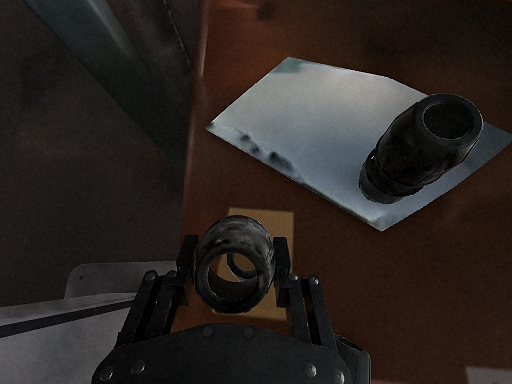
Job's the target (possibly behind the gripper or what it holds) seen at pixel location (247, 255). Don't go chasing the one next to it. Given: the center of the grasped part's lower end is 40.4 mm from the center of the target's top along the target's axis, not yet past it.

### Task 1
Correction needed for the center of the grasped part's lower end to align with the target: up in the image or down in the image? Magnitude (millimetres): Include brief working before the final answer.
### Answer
Leading end at (237, 251), target at (247, 255)
Gap along the axis ≈ 40.4 mm
Pushed straight on, it lands at (247, 254)
Its miss has a component of 1.0 px up in the image
Scale that way ≈ 1.3 px/mm
Offset = 1.0 / 1.3 = 0.8 mm
=> 0.8 mm down

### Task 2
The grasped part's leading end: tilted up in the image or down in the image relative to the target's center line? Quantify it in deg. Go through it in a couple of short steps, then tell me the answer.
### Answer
Leading end at (237, 251)
30 mm back along its center line: (234, 266)
If it were straight, that would be at (225, 247)
The difference has a component of 19.6 px down in the image
At about 1.98 px/mm, that's 19.6 / 1.98 = 9.9 mm
Its rear end leans asin(9.9 / 30) = 19° that way, so its leading end points up in the image
=> 19 deg up

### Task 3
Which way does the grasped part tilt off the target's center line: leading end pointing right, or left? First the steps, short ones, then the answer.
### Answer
Leading end at (237, 251)
30 mm back along its center line: (234, 266)
If it were straight, that would be at (225, 247)
The difference has a component of 8.4 px right
At about 1.87 px/mm, that's 8.4 / 1.87 = 4.5 mm
Its rear end leans asin(4.5 / 30) = 9° that way, so its leading end points left
=> left

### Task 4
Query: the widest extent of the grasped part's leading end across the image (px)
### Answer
73

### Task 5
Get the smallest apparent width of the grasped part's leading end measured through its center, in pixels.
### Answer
72

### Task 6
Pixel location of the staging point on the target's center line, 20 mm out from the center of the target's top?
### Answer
(243, 254)

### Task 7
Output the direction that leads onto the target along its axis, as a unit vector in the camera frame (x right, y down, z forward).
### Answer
[0.13, 0.29, 0.95]

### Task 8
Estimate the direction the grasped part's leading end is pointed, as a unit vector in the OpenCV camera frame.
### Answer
[-0.02, -0.04, 1.00]

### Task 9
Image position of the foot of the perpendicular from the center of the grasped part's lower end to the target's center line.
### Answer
(237, 252)
